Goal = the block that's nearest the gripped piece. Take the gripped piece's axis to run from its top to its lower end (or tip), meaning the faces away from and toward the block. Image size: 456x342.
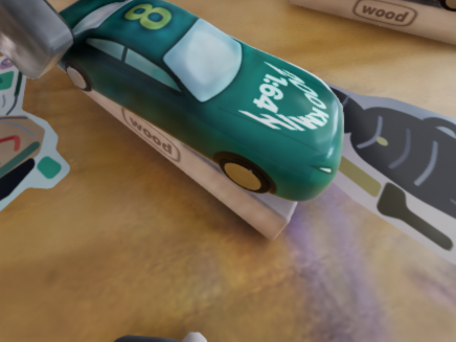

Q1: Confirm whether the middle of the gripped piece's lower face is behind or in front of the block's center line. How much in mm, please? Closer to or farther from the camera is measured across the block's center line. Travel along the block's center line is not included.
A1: in front, 5.5 mm
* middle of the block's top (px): [176, 90]
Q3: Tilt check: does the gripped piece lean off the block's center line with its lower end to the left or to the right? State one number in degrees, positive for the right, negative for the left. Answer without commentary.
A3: -1.4
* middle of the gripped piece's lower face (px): [174, 91]
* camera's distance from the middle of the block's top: 8.1 cm
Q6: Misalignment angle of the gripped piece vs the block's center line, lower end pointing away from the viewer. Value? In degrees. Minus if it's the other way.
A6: -1.9
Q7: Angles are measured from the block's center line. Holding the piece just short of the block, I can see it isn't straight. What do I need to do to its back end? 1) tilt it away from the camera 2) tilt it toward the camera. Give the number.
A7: 2
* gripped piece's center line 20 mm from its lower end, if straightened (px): [174, 32]
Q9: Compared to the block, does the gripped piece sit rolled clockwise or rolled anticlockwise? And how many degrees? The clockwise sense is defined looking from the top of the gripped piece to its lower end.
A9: anticlockwise, 6.0 degrees
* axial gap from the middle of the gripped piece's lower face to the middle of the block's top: 6.4 mm
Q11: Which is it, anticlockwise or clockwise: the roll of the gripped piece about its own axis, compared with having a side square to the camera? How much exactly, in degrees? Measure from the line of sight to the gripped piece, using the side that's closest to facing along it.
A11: clockwise, 30.8 degrees
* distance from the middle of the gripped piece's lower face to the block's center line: 5.6 mm
